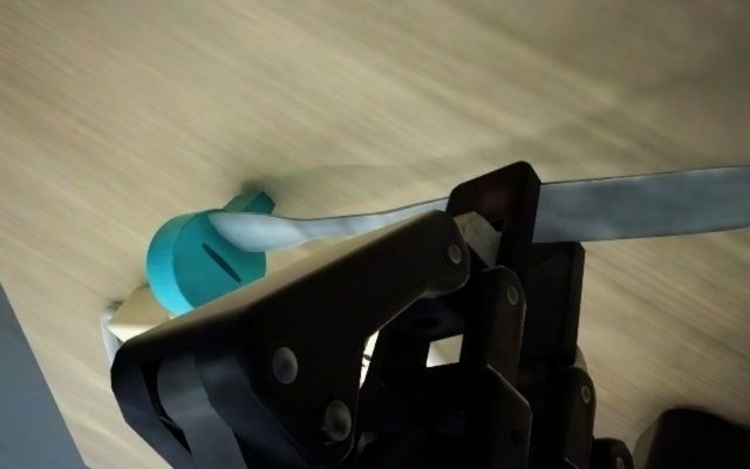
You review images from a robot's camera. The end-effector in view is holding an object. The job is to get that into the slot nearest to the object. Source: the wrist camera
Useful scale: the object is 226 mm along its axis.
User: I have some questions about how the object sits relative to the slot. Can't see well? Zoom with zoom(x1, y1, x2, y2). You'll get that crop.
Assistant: zoom(160, 140, 360, 340)
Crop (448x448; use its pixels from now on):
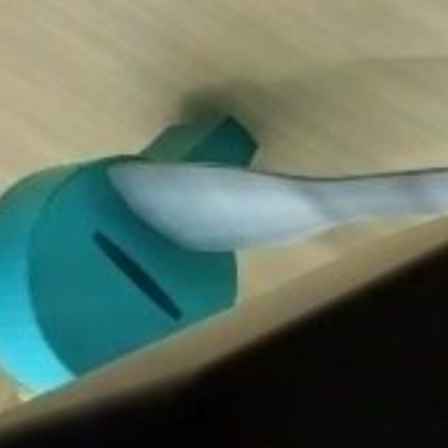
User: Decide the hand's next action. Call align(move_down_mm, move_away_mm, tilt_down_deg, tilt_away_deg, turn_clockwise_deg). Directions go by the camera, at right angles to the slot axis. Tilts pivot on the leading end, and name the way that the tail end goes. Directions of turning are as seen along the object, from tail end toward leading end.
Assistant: align(12.3, 0.1, -2, 3, 0)
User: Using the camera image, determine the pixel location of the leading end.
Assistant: (136, 208)
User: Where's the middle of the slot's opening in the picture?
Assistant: (138, 275)
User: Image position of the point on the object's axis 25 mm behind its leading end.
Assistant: (209, 203)
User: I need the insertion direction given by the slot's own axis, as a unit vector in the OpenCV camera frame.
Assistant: [-0.69, 0.07, 0.72]
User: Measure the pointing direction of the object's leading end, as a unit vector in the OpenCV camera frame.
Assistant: [-0.65, 0.03, 0.76]
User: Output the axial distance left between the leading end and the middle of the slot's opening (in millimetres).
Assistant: 2.0
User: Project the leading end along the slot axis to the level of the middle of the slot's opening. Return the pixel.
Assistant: (130, 208)
